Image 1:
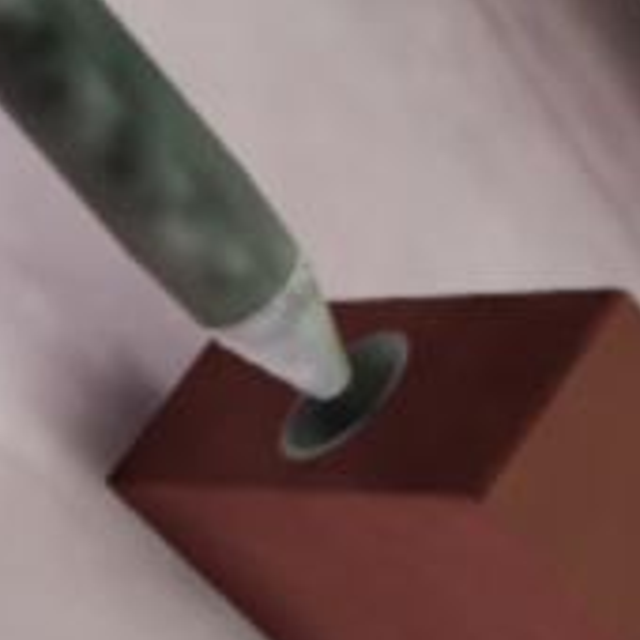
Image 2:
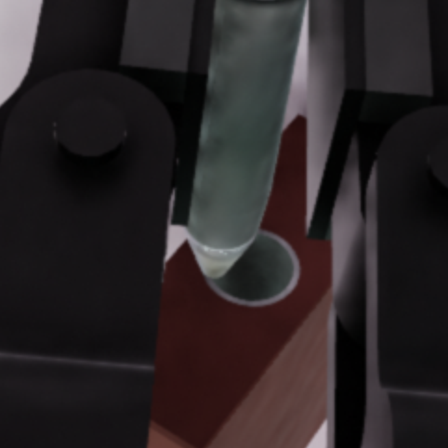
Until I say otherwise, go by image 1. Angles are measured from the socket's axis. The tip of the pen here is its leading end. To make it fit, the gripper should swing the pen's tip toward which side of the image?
Right
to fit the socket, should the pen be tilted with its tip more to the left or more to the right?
right
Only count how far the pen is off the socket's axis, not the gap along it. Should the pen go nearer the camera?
No
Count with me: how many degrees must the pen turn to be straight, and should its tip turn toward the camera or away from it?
2.0 degrees, toward the camera.
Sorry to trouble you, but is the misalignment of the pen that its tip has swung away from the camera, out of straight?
Yes
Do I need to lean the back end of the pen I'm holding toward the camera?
No.
